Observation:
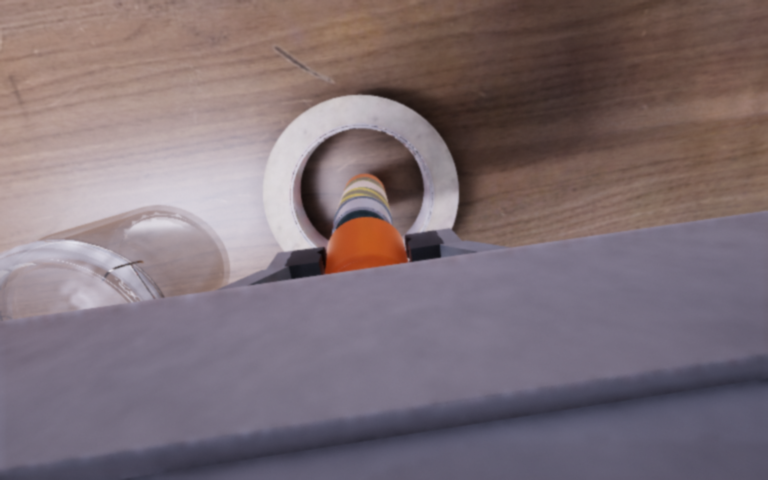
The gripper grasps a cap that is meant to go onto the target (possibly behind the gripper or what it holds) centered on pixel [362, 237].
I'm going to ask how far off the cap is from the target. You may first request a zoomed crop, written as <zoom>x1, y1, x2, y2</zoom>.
<zoom>290, 180, 450, 340</zoom>
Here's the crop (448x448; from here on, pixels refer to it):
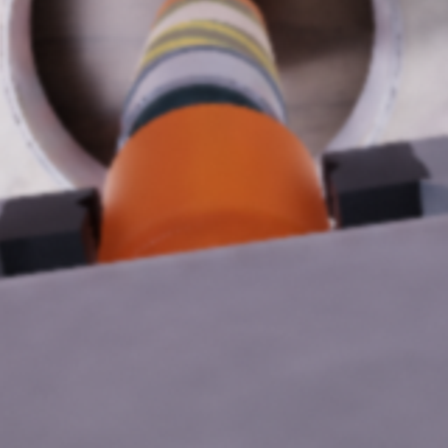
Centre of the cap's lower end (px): (213, 200)
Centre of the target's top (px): (203, 160)
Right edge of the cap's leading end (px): (320, 201)
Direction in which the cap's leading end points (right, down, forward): [-0.08, -0.49, 0.87]
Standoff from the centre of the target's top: 19 mm
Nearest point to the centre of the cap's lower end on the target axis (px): (201, 205)
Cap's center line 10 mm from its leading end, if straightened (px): (212, 229)
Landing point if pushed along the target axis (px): (213, 156)

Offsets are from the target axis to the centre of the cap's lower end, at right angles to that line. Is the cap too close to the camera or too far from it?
Too close

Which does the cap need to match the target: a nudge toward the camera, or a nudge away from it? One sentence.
It needs a nudge away from the camera.

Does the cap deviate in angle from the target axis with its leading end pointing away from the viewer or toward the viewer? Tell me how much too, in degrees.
12.0° toward

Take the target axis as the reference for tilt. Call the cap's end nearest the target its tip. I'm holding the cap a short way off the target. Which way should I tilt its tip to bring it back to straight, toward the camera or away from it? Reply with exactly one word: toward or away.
away
